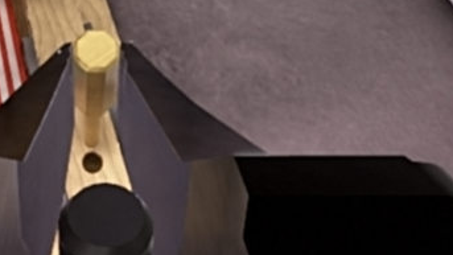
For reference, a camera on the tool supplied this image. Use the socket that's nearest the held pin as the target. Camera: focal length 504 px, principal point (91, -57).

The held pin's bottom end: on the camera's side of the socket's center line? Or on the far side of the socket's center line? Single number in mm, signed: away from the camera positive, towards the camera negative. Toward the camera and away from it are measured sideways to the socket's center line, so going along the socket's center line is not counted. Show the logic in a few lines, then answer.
Lower end at (91, 140), socket at (92, 162)
Gap along the axis ≈ 0.6 mm
Pushed straight in, it lands at (91, 141)
Its miss has a component of 20.5 px away from the camera
Scale that way ≈ 2.85 px/mm
Offset = 20.5 / 2.85 = 7.2 mm
So: 7.2
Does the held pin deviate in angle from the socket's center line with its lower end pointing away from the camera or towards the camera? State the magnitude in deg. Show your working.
Lower end at (91, 140)
50 mm back along its center line: (94, 88)
If it were straight, that would be at (93, 89)
The difference has a component of 1.2 px away from the camera
At about 3.33 px/mm, that's 1.2 / 3.33 = 0.4 mm
Its back end leans asin(0.4 / 50) = 0° that way
So: 0°
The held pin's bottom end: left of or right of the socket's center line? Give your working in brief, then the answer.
Lower end at (91, 140), socket at (92, 162)
Gap along the axis ≈ 0.6 mm
Pushed straight in, it lands at (91, 141)
Its miss has a component of 2.7 px left
Scale that way ≈ 2.73 px/mm
Offset = 2.7 / 2.73 = 1.0 mm
So: left
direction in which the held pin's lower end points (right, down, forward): [-0.02, 0.61, 0.79]
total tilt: 0°
